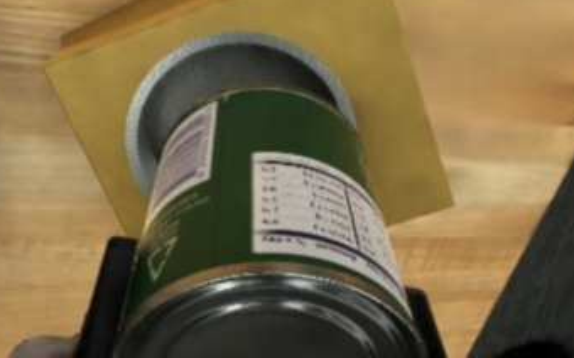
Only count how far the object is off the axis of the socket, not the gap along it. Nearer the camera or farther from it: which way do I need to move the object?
Nearer the camera.

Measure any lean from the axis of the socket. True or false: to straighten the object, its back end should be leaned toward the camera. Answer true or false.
true

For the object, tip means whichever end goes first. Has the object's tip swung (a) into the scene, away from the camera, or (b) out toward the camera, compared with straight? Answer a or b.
b

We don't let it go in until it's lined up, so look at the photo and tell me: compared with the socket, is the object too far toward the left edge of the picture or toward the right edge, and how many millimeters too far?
Toward the right edge, 7 mm

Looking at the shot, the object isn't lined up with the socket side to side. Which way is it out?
Right

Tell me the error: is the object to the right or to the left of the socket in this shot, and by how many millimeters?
To the right, 7 millimeters
